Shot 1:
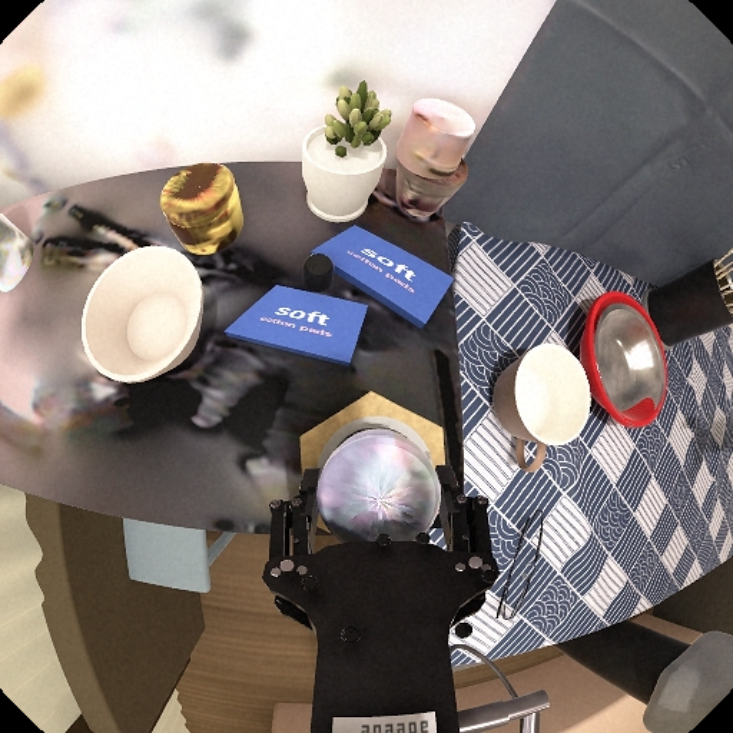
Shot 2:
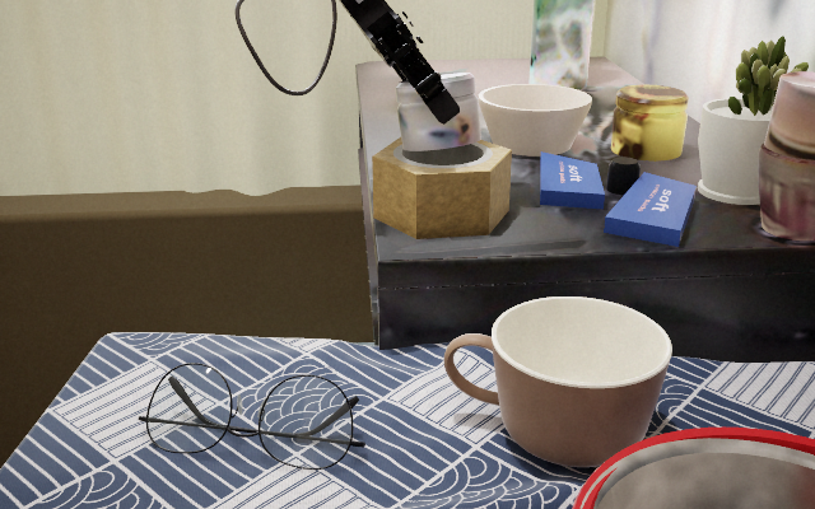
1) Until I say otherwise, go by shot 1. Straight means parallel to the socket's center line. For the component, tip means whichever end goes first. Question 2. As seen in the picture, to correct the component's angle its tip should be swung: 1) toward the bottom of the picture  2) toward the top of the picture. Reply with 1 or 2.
1
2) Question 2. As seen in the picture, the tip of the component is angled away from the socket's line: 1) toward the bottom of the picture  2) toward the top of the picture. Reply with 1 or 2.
2
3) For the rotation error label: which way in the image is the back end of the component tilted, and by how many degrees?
Left, 10°
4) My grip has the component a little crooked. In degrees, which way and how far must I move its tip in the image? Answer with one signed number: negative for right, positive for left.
10°
